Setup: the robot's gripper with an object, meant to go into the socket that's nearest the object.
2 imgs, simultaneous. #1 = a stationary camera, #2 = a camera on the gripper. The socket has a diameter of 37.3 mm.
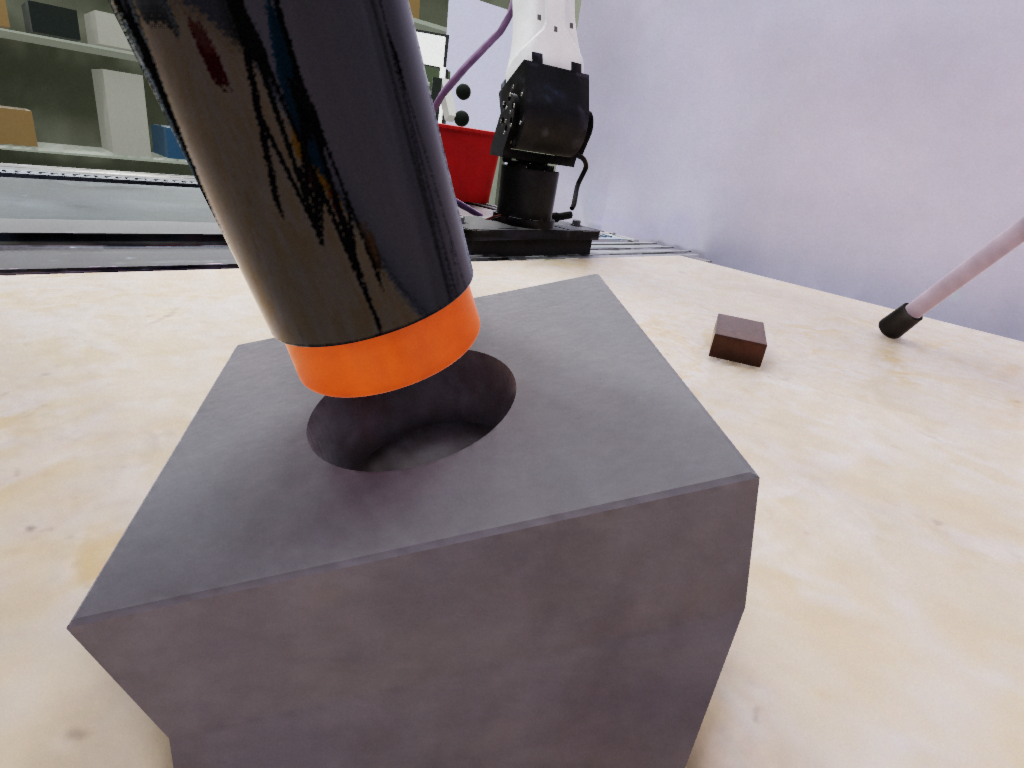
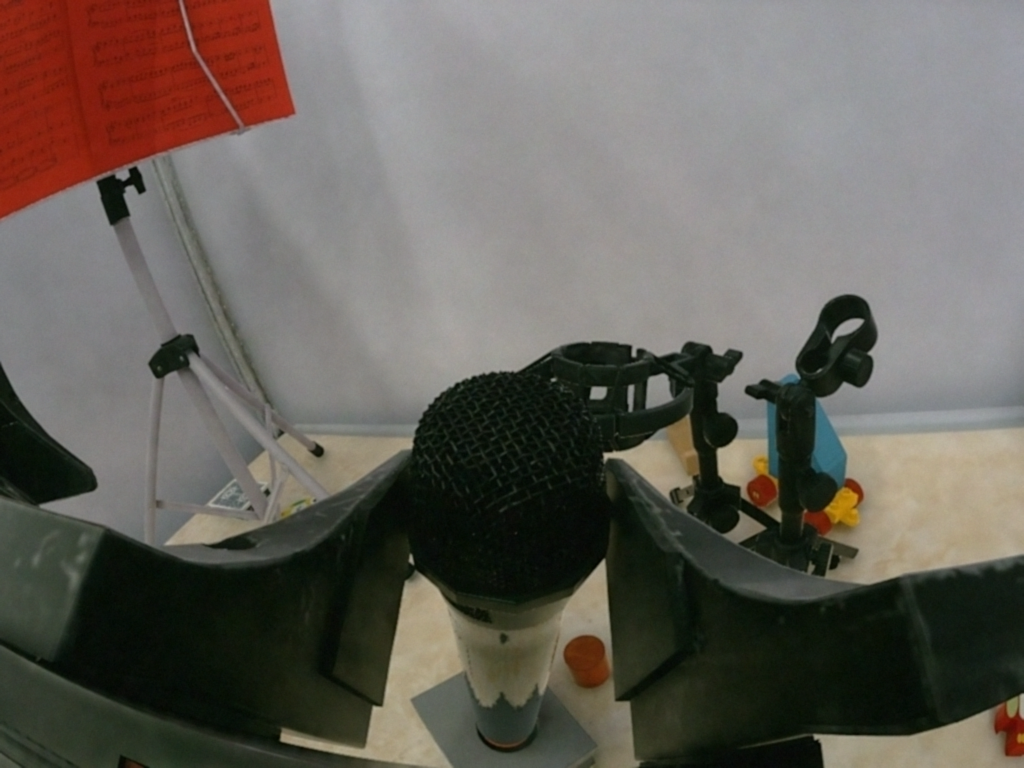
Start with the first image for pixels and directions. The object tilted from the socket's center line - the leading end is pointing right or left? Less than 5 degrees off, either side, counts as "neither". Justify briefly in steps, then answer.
Leading end at [392, 348]
30 mm back along its center line: [328, 166]
If it were straight, that would be at [337, 165]
The difference has a component of 9.5 px left
At about 7.18 px/mm, that's 9.5 / 7.18 = 1.3 mm
Its rear end leans asin(1.3 / 30) = 2° that way, so its leading end points right
Answer: neither
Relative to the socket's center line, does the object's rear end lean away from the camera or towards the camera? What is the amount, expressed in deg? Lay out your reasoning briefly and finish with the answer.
If it were straight, the object would be seen about 64° from end-on
It's seen about 66° from end-on
Its rear end leans 66 - 64 = 2° away from the camera, so its leading end points towards the camera
Answer: away, 2 degrees
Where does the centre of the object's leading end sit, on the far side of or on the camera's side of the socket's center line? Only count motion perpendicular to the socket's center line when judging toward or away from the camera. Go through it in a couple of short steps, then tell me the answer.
The first image: leading end at [392, 348], socket at [412, 400]
The second image: leading end at [506, 722], socket at [507, 724]
Let g be the gap along the axis, d the offset away from the first image's camera, and s the offset to the right in the first image
s ≈ -0.7 mm
In the first image it looks 9.4 mm out along the axis: 0.86 g + 0.52 d = 9.4
In the second image it looks 1.3 mm out along the axis: 0.28 g - 0.63 d + 0.72 s = 1.3
Solving: g = 10.0 mm, d = 1.6 mm
Answer: far side
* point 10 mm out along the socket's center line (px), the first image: [397, 351]
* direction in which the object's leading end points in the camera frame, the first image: [0.20, 0.83, 0.51]
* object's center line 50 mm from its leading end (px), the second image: [506, 699]
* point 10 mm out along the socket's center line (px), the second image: [507, 719]
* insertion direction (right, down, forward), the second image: [0.00, 0.80, 0.60]
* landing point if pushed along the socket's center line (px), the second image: [506, 726]
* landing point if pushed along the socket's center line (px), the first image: [407, 397]
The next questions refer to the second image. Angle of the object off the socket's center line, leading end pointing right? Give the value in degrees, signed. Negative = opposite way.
-1
